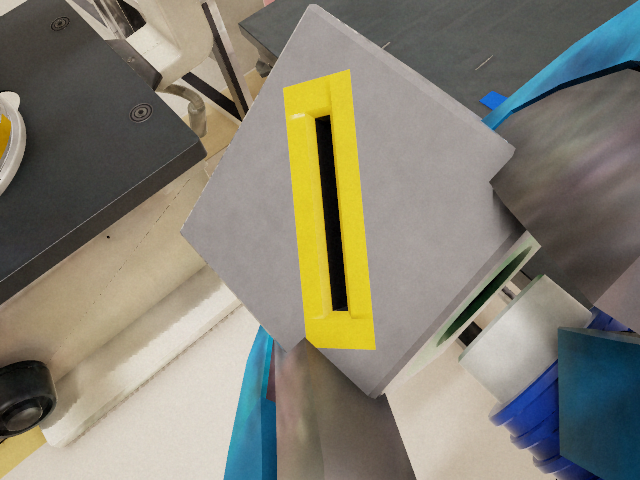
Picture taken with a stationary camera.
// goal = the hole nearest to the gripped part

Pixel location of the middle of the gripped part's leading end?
x=498, y=316

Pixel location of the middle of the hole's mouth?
x=483, y=296

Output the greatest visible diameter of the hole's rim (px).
133

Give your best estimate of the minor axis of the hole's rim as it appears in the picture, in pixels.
9

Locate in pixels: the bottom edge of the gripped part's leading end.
x=455, y=360

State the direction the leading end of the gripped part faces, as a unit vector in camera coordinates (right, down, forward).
[-0.67, -0.65, 0.36]

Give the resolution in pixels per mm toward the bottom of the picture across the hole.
3.8

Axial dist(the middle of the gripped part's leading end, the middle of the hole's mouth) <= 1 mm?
No

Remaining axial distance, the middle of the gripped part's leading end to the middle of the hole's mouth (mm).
6.1 mm

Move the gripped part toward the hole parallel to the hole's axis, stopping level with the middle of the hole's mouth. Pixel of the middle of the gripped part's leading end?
x=479, y=300

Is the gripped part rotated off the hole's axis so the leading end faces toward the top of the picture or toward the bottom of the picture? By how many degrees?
0 degrees

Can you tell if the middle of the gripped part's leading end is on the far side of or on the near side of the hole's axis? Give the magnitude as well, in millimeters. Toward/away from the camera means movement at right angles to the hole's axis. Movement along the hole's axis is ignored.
Unclear from this view: somewhere between 9.0 mm to the near side and 9.0 mm to the far side. A closer look or another angle would help.

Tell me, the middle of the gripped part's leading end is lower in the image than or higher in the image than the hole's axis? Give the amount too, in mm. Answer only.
1.4 mm lower

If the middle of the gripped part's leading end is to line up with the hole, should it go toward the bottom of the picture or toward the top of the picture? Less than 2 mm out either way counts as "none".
none
